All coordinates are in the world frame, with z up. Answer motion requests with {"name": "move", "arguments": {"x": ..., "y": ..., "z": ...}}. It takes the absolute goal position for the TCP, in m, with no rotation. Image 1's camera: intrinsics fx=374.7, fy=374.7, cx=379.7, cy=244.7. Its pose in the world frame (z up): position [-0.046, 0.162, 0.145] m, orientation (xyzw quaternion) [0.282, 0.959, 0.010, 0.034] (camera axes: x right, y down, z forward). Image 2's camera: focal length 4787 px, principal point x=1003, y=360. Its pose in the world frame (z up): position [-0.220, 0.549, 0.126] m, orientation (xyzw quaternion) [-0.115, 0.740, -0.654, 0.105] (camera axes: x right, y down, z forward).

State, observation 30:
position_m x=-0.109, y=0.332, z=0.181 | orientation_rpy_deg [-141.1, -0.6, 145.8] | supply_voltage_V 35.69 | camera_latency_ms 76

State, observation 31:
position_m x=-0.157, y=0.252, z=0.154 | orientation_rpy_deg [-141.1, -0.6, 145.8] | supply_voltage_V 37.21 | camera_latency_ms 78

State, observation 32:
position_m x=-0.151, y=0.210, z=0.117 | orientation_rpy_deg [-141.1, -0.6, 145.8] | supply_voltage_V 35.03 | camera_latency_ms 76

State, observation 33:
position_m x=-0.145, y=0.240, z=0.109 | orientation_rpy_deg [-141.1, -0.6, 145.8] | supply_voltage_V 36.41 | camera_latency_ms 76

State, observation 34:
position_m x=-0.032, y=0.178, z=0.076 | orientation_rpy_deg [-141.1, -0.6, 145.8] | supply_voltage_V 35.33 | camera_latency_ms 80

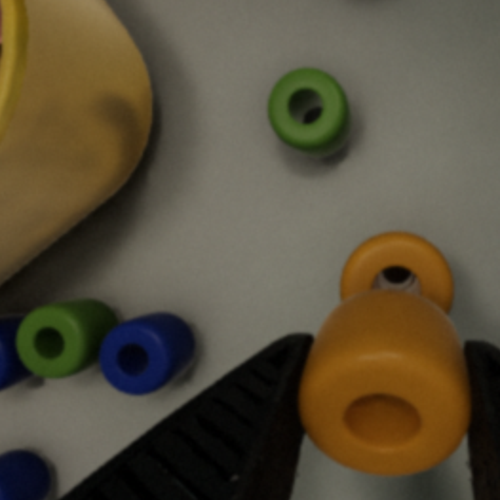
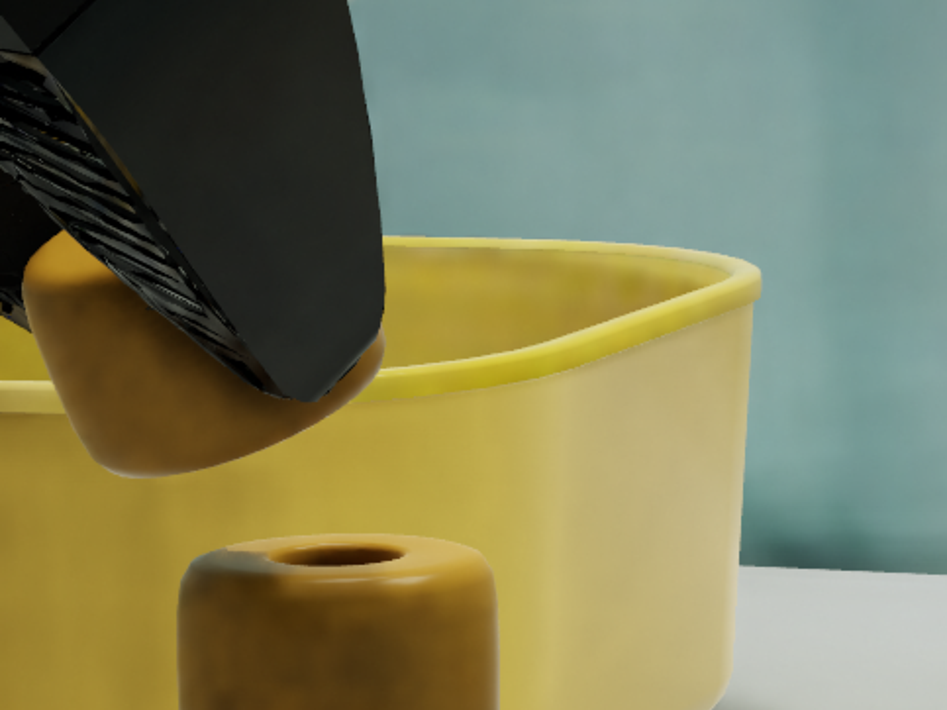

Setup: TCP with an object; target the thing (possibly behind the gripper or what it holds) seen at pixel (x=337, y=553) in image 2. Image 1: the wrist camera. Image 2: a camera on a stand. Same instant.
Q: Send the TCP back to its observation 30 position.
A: {"name": "move", "arguments": {"x": -0.109, "y": 0.332, "z": 0.181}}
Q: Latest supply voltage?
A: 35.33 V
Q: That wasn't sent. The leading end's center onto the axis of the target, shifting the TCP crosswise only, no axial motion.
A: {"name": "move", "arguments": {"x": -0.037, "y": 0.172, "z": 0.076}}
